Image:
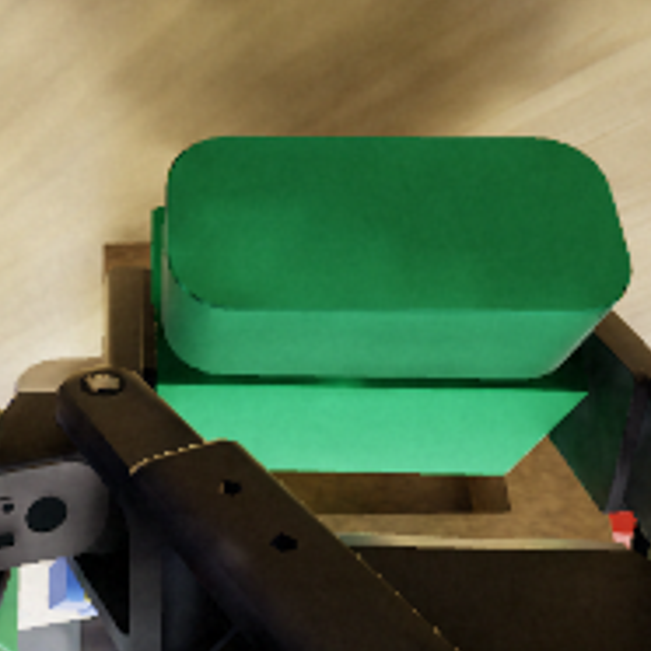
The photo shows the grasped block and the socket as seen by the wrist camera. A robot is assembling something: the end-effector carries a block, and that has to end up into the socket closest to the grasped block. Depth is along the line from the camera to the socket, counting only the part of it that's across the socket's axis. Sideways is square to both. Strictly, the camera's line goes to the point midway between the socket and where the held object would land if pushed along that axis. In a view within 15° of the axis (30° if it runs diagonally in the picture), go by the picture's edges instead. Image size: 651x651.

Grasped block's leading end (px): (319, 389)
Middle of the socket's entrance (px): (341, 436)
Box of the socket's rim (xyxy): [185, 361, 511, 516]
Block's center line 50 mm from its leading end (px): (377, 251)
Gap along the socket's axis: 30 mm
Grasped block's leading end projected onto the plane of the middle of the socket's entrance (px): (298, 436)
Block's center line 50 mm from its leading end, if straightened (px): (372, 270)
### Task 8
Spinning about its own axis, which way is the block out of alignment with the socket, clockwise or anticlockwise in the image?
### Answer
It's out clockwise.
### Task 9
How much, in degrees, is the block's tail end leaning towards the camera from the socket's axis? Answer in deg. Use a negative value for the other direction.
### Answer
-4
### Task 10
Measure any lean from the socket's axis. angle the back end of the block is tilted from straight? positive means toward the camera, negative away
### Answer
-4°
